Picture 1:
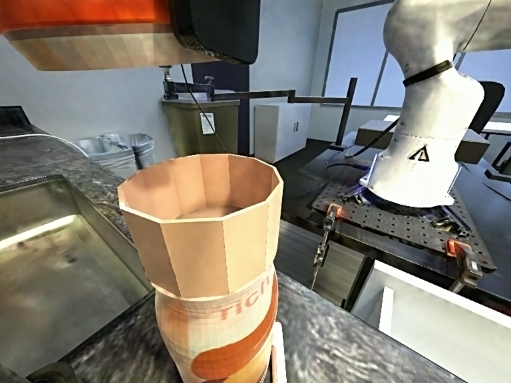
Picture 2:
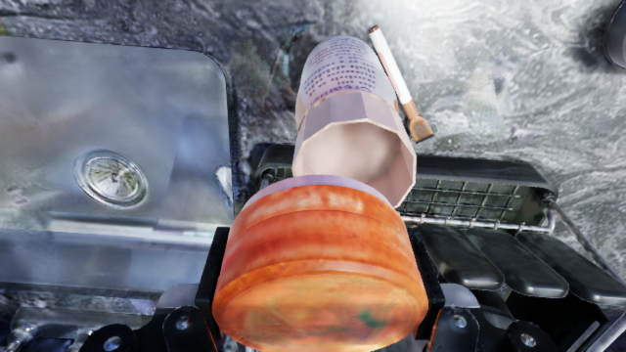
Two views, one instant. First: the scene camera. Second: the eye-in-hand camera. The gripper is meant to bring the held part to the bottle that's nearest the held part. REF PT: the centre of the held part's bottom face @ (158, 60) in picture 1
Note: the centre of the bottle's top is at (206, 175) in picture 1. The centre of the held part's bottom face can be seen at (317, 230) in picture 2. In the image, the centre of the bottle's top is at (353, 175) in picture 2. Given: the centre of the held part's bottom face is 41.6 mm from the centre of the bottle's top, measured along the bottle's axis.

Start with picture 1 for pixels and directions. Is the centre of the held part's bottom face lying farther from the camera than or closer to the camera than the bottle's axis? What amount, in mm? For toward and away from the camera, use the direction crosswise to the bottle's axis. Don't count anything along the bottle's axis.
Farther, 14.2 mm
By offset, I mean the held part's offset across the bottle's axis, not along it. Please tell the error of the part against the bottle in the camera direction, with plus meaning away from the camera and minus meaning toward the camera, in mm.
+14.2 mm
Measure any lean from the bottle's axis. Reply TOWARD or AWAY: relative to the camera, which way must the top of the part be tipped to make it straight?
AWAY
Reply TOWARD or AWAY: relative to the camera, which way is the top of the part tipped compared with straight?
TOWARD
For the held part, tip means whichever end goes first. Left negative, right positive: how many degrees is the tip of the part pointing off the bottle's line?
6°
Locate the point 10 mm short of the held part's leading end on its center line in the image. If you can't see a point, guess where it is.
(146, 23)
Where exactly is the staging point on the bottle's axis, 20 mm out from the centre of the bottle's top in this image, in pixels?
(201, 127)
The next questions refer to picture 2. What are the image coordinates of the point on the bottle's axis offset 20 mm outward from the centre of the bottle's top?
(356, 199)
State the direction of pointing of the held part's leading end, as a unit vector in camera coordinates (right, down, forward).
[-0.02, -0.70, 0.72]
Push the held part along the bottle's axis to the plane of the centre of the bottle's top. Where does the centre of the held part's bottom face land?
(319, 175)
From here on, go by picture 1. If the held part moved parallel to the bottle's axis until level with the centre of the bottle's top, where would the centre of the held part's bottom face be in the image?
(179, 167)
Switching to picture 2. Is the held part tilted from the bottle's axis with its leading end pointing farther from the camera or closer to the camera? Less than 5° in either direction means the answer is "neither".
Closer
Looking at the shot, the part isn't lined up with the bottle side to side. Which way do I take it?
Right
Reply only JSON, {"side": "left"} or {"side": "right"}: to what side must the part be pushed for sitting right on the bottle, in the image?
{"side": "right"}
